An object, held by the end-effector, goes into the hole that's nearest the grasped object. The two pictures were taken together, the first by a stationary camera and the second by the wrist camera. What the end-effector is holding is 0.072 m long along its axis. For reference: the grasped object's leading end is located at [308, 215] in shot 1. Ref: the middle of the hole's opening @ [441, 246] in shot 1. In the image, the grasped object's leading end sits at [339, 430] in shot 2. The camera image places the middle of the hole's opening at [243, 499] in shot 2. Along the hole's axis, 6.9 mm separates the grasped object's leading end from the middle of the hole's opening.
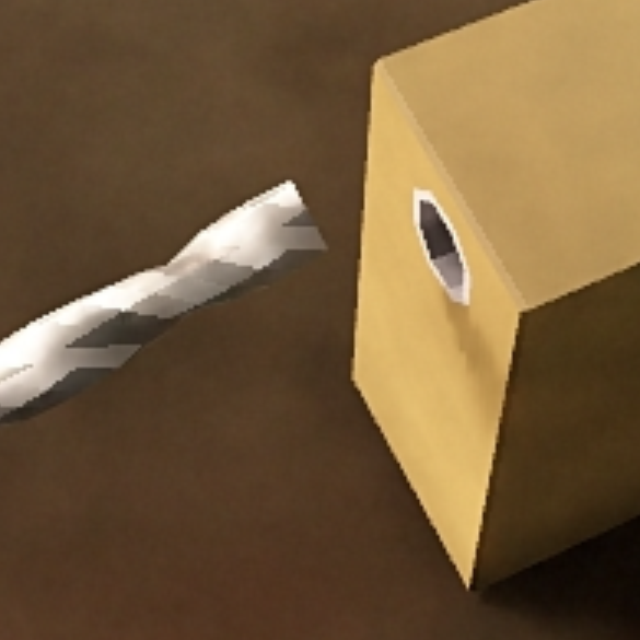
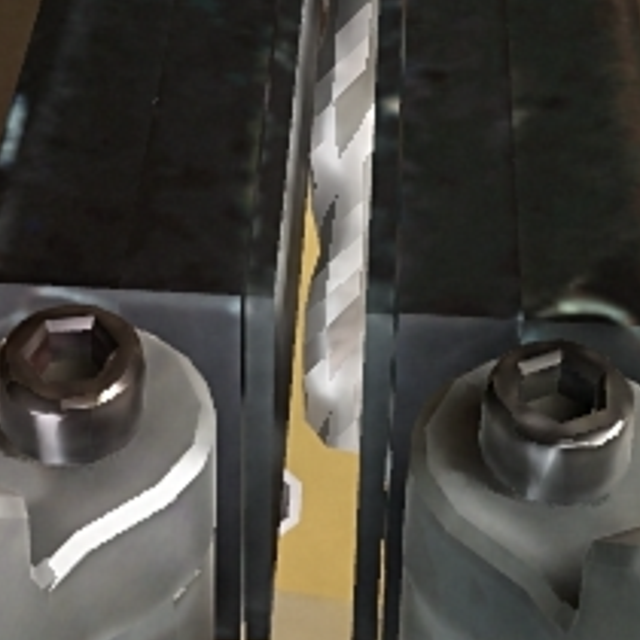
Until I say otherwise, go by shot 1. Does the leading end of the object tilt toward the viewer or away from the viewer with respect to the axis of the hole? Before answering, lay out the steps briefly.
If it were straight, the object would be seen about 76° from end-on
It's seen about 87° from end-on
Its tail end leans 87 - 76 = 11° away from the viewer, so its leading end points toward the viewer
Final answer: Toward
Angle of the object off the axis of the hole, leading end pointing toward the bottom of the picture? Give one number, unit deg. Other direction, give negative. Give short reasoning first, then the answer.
Leading end at [308, 215]
20 mm back along its center line: [58, 356]
If it were straight, that would be at [43, 322]
The difference has a component of 36.6 px toward the bottom of the picture
At about 14.52 px/mm, that's 36.6 / 14.52 = 2.5 mm
Its tail end leans asin(2.5 / 20) = 7° that way, so its leading end points toward the top of the picture
Final answer: -7
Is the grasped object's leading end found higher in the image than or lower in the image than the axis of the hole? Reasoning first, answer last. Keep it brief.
Leading end at [308, 215], hole at [441, 246]
Gap along the axis ≈ 6.9 mm
Pushed straight in, it lands at [396, 180]
Its miss has a component of 77.8 px toward the top of the picture
Scale that way ≈ 14.16 px/mm
Offset = 77.8 / 14.16 = 5.5 mm
Final answer: Higher
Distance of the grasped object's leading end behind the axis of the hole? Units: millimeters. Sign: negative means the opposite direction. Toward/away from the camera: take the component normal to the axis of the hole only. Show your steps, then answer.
Shot 1: leading end at [308, 215], hole at [441, 246]
Shot 2: leading end at [339, 430], hole at [243, 499]
Let g be the gap along the axis, d the offset away from shot 1's camera, and s the offset downward in shot 1
s ≈ -5.5 mm
In shot 1 it looks 7.8 mm out along the axis: 0.96 g + 0.28 d = 7.8
In shot 2 it looks 6.9 mm across the axis (right is positive): 0.63 d - 0.78 s = 6.9
Solving: g = 6.9 mm, d = 4.1 mm
Final answer: 4.1
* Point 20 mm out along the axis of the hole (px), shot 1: [177, 355]
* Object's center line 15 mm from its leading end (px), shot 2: [346, 238]
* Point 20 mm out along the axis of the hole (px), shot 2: [241, 289]
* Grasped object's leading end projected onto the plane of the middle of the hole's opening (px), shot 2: [338, 499]
